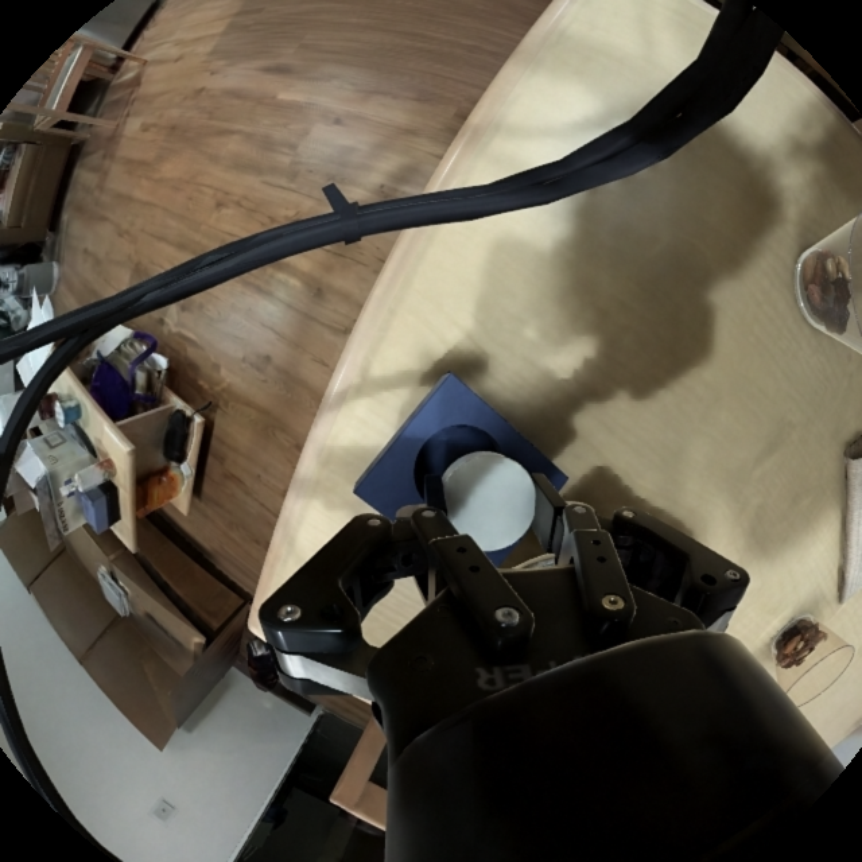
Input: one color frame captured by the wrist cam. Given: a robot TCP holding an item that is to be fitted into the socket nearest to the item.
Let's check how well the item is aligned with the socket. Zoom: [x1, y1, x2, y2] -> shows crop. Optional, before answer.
[340, 340, 600, 600]
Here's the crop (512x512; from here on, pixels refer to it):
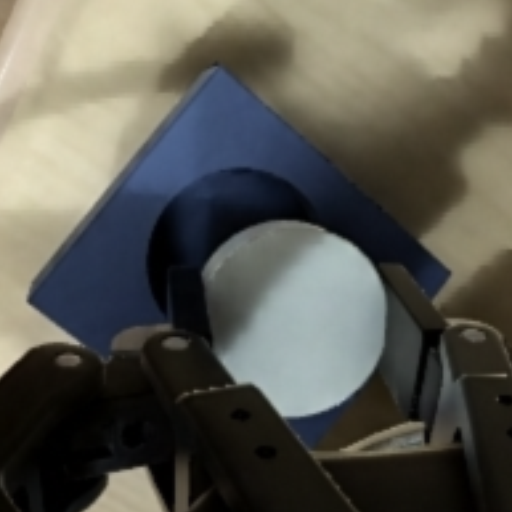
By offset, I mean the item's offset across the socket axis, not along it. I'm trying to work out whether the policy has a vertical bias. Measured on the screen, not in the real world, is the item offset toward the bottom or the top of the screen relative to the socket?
Bottom
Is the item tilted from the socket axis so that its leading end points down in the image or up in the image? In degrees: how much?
down, 3°
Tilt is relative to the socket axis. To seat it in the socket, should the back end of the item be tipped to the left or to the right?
right
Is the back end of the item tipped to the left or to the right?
left
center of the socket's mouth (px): (239, 261)
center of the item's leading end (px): (282, 310)
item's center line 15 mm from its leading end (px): (294, 323)
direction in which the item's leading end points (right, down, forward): [-0.03, -0.02, 1.00]
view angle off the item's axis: 15°
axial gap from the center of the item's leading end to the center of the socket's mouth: 4.4 mm
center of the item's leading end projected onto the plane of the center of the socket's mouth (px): (277, 306)
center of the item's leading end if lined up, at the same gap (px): (243, 264)
